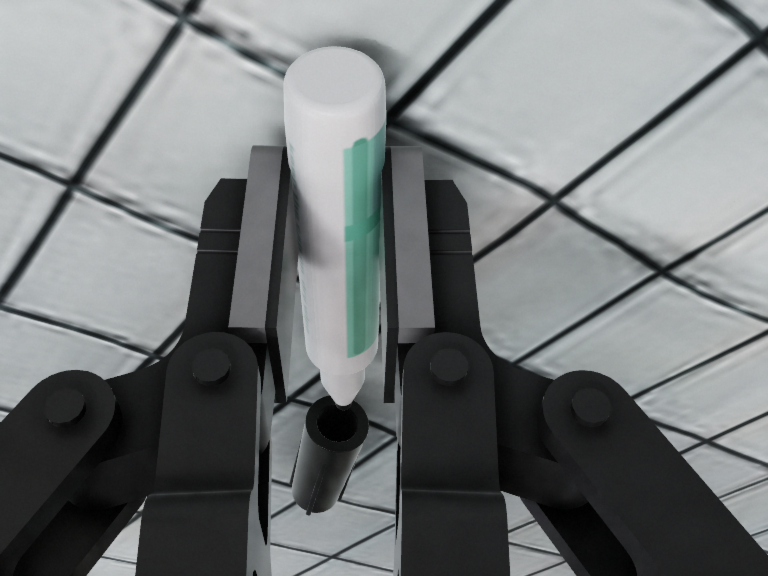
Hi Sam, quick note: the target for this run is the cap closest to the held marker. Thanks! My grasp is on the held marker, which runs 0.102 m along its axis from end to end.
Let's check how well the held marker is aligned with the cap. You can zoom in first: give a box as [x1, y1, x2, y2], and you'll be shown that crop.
[300, 310, 460, 470]
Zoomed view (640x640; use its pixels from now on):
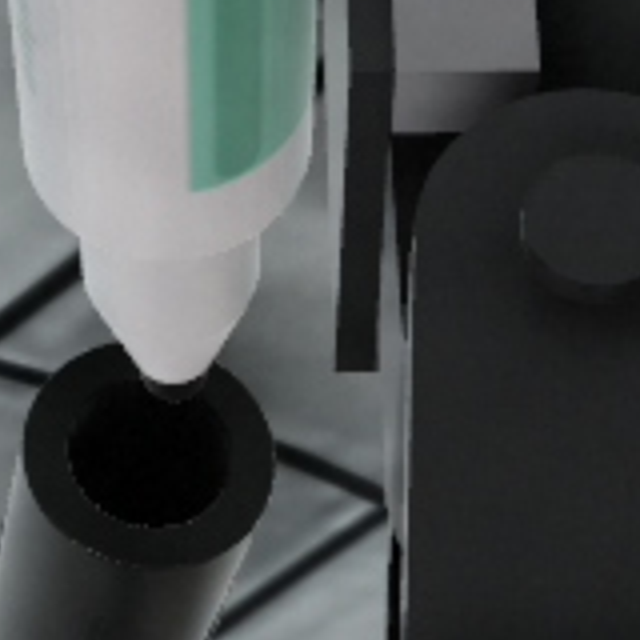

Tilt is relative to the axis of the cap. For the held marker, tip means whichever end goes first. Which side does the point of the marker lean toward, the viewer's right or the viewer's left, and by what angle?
The viewer's right, 9°

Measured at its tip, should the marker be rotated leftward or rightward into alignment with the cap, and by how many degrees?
Leftward, 9°

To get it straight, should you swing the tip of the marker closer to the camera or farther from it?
closer

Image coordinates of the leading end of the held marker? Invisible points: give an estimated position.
[174, 371]

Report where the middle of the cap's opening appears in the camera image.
[150, 450]

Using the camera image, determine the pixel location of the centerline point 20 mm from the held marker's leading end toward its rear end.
[169, 205]

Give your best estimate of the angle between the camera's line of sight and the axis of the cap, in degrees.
29

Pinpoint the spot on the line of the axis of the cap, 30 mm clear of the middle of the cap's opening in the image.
[232, 199]

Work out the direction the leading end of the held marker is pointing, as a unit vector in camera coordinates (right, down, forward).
[-0.02, 0.56, 0.82]

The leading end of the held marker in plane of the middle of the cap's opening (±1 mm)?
No

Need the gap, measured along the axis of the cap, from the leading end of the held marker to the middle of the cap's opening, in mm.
9.9

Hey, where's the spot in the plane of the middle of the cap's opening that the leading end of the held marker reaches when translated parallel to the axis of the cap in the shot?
[149, 448]

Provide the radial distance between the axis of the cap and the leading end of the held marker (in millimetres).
0.1
